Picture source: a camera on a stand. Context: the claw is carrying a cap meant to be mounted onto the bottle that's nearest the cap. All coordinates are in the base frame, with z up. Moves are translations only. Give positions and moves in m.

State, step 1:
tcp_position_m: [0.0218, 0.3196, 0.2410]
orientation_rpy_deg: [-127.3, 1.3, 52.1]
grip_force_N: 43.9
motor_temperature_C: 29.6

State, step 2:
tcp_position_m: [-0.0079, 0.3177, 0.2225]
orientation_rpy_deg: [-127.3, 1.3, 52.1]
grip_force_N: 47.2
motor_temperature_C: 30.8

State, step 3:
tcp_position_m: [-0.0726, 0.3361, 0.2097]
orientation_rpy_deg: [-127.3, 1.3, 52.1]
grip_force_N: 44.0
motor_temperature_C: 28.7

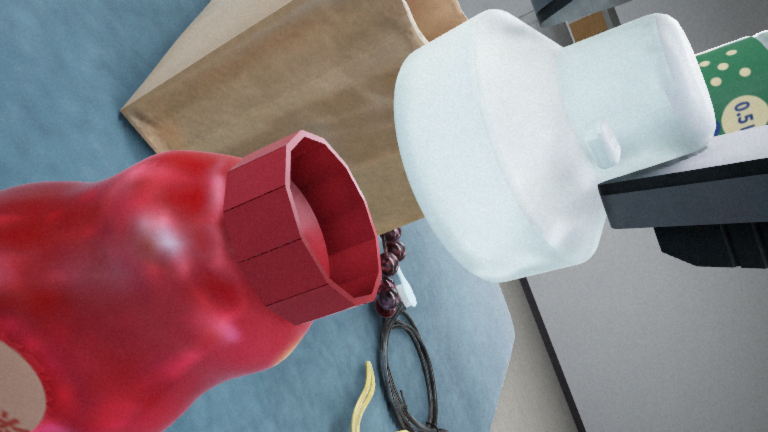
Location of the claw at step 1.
[0.0218, 0.3196, 0.2410]
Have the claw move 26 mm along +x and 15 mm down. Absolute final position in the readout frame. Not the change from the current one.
[-0.0466, 0.3361, 0.1947]
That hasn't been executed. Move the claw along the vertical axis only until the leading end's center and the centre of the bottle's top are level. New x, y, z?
[-0.0726, 0.3361, 0.1817]
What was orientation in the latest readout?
[-127.3, 1.3, 52.1]
